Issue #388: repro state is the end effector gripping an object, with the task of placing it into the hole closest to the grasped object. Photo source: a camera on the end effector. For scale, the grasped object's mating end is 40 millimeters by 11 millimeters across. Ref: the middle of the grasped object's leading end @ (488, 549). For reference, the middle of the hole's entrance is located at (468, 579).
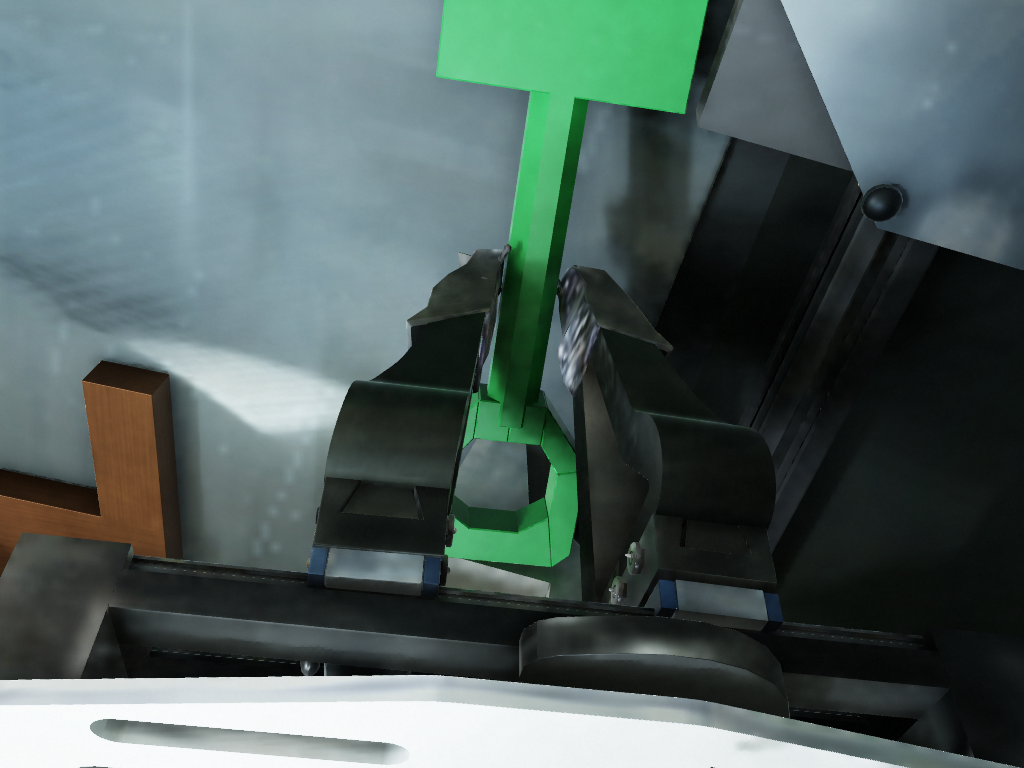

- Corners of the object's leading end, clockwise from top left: (420, 532), (553, 544), (557, 568), (418, 555)
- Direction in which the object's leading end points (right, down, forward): [-0.14, 0.92, 0.36]
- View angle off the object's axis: 58.6°
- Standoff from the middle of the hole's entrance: 0.0045 m
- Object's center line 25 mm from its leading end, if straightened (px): (510, 477)
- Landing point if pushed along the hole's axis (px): (484, 561)
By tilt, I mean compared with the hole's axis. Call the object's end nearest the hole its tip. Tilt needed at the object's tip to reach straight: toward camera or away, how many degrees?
Away, 12.9°
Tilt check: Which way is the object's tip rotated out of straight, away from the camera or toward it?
The tip is rotated 12.9° toward the camera.
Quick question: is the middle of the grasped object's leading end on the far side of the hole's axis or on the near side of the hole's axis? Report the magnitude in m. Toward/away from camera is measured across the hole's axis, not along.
Far side, 0.0074 m
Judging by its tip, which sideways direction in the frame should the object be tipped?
Left
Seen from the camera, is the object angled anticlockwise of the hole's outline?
Yes
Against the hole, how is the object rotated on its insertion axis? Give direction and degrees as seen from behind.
Anticlockwise 8.9°
